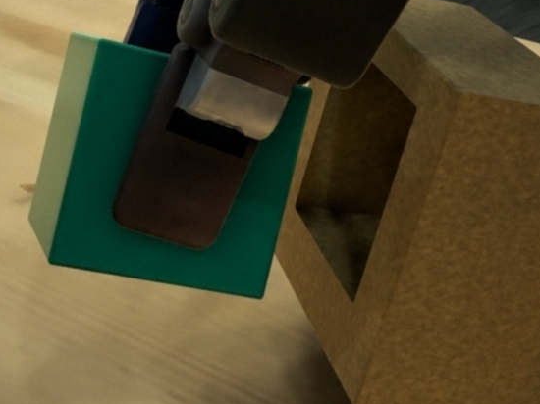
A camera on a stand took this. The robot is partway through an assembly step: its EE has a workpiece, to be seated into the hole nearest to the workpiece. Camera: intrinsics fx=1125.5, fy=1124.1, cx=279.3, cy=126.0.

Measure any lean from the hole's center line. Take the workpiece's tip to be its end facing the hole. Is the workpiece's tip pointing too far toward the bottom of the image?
Yes

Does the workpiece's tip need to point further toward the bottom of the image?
No

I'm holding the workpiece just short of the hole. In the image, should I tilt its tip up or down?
Up

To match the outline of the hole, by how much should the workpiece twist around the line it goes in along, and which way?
Clockwise, 16°.

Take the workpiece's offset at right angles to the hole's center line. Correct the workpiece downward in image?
No

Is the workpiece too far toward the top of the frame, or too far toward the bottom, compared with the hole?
Too far toward the bottom

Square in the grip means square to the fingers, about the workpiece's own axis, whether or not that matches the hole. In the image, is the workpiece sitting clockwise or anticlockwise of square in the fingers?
anticlockwise

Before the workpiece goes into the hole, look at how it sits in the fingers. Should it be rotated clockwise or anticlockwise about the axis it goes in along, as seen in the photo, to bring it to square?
It should be rotated clockwise.
